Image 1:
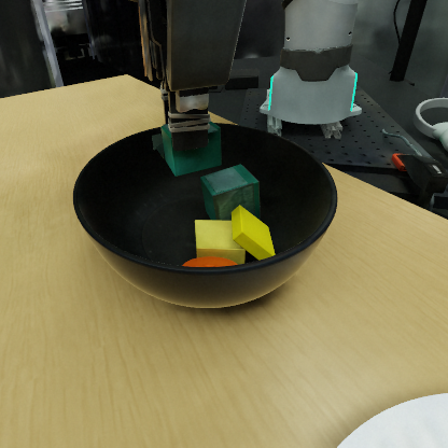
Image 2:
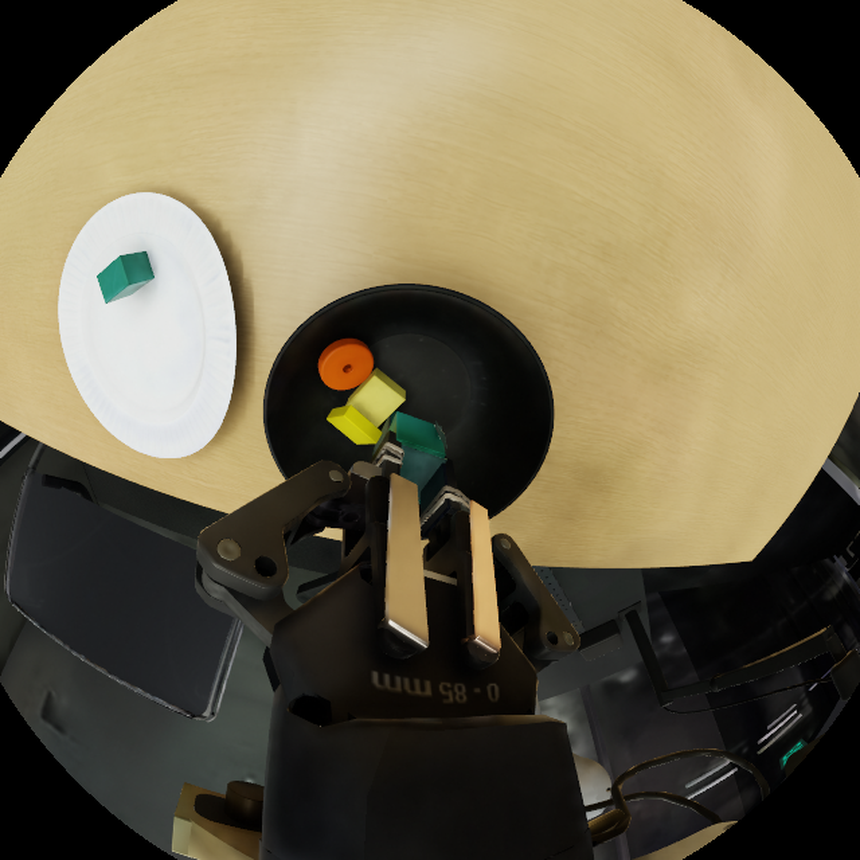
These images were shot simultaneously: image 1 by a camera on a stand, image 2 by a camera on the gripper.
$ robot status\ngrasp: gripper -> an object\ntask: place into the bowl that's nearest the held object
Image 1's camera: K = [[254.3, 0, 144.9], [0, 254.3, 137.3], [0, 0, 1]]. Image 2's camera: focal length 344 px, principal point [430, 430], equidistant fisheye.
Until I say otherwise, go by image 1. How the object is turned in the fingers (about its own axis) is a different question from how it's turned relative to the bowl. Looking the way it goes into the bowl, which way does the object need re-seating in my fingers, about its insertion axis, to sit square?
Clockwise
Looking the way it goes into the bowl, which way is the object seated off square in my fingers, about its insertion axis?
Counterclockwise
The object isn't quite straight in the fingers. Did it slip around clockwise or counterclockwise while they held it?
It slipped around counterclockwise, 7 degrees.
